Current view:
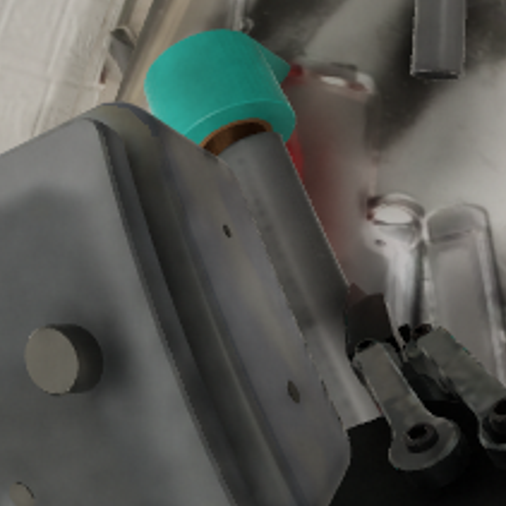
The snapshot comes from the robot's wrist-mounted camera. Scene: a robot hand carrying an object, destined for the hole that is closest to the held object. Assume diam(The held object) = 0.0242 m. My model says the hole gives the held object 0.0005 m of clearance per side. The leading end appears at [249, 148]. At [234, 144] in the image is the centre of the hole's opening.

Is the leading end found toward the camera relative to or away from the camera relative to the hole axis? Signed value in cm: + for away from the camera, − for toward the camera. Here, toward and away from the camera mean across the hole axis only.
0.0

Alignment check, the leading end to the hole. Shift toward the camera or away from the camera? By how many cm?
0.0 cm

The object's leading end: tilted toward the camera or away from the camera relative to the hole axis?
toward

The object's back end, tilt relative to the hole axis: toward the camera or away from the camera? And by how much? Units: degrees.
away, 9 deg

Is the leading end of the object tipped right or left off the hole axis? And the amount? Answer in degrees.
right, 3 deg

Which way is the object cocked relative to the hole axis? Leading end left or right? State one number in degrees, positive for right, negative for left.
3

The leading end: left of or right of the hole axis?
right

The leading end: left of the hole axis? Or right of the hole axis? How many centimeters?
right, 0.4 cm
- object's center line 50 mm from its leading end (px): [305, 279]
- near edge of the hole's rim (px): [226, 128]
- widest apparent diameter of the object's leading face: 68 px
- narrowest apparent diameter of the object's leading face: 23 px
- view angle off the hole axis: 61 deg
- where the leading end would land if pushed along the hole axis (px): [245, 139]
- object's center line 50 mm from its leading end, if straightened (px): [311, 272]
